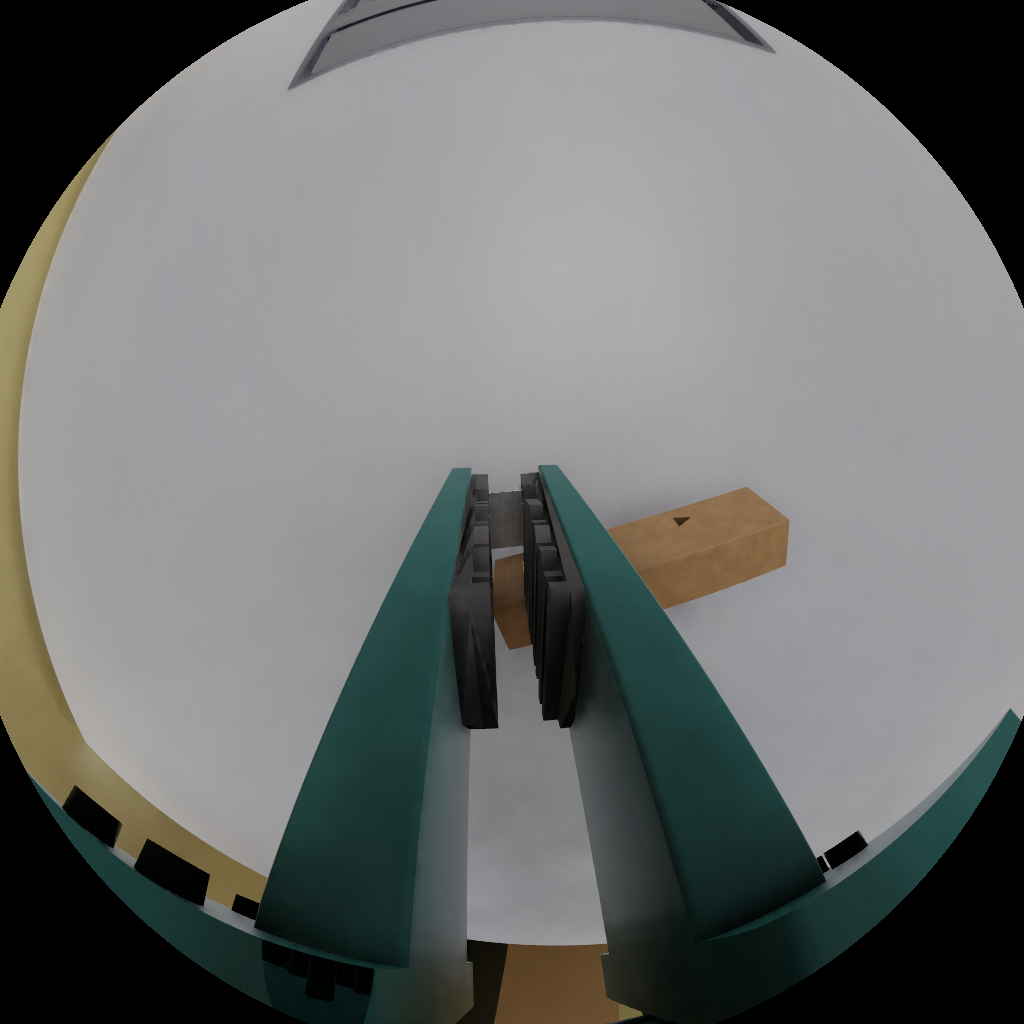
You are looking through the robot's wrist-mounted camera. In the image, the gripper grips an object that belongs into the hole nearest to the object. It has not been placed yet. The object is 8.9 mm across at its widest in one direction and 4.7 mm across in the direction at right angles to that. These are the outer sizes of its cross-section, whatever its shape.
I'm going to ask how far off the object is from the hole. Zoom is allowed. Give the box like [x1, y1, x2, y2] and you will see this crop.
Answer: [440, 430, 620, 610]
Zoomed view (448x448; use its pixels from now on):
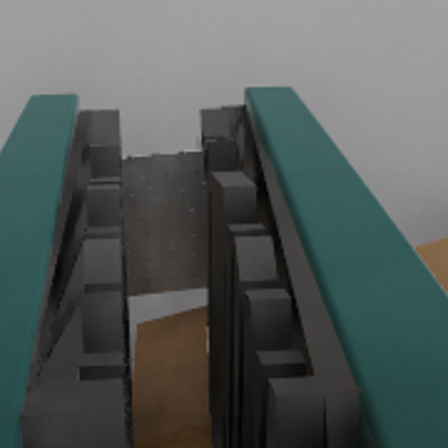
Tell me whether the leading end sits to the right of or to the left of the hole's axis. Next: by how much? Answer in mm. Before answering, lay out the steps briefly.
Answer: Leading end at (159, 280), hole at (255, 324)
Gap along the axis ≈ 7.9 mm
Pushed straight in, it lands at (185, 347)
Its miss has a component of 72.9 px to the left
Scale that way ≈ 10.33 px/mm
Offset = 72.9 / 10.33 = 7.1 mm
Answer: Left, 7.1 mm
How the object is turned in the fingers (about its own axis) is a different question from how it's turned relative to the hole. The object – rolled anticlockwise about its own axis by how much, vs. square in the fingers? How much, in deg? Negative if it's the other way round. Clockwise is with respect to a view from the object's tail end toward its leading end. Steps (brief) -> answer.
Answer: Across its leading end, its midline runs from (112, 285) to (206, 274)
Square in the fingers, that would run from (112, 281) to (207, 278)
So it's rolled about 9° anticlockwise
Answer: 9
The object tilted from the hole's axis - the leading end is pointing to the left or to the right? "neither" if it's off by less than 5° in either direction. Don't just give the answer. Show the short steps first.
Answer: Leading end at (159, 280)
10 mm back along its center line: (156, 181)
If it were straight, that would be at (124, 186)
The difference has a component of 32.3 px to the right
At about 11.29 px/mm, that's 32.3 / 11.29 = 2.9 mm
Its tail end leans asin(2.9 / 10) = 17° that way, so its leading end points to the left
Answer: Left
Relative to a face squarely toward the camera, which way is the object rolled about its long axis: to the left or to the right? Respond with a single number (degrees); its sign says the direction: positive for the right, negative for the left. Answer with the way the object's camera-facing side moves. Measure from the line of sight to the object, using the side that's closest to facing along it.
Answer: 10
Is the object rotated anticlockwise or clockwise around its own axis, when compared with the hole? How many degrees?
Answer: Anticlockwise, 12°
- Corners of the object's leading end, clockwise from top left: (109, 273), (201, 263), (212, 286), (116, 298)
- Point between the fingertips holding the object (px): (165, 229)
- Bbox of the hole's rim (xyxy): [205, 296, 307, 354]
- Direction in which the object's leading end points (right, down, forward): [0.02, 0.91, 0.42]
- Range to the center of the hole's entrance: 9.2 cm
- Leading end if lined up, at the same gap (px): (232, 256)
